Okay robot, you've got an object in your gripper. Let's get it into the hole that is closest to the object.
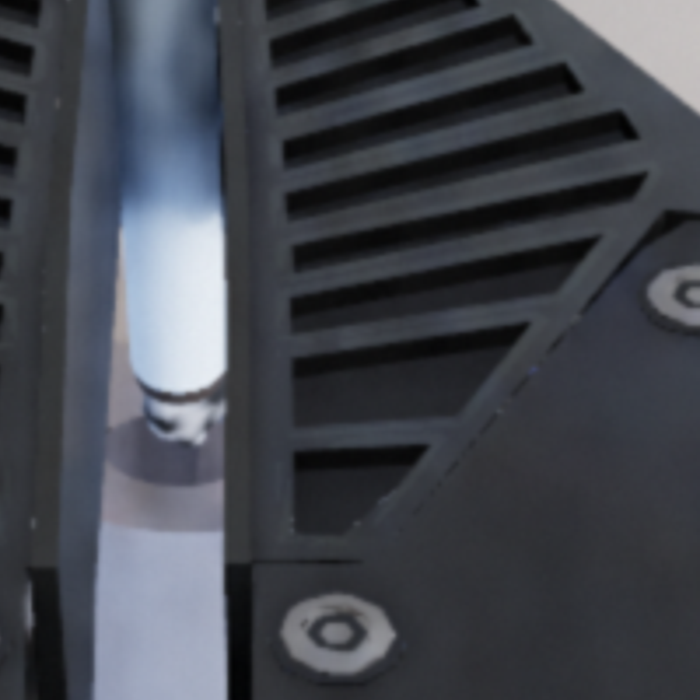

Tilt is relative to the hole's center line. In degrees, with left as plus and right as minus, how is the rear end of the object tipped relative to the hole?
+3°

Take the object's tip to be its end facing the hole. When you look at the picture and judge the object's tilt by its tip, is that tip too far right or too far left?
The tip is too far right.

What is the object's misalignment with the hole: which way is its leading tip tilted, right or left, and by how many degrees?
Right, 3 degrees

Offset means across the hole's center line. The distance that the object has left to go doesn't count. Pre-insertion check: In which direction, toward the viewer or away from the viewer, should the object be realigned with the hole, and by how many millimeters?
Away from the viewer, 2.0 mm

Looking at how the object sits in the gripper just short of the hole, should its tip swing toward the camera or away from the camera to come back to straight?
Its tip should swing 18° toward the camera.
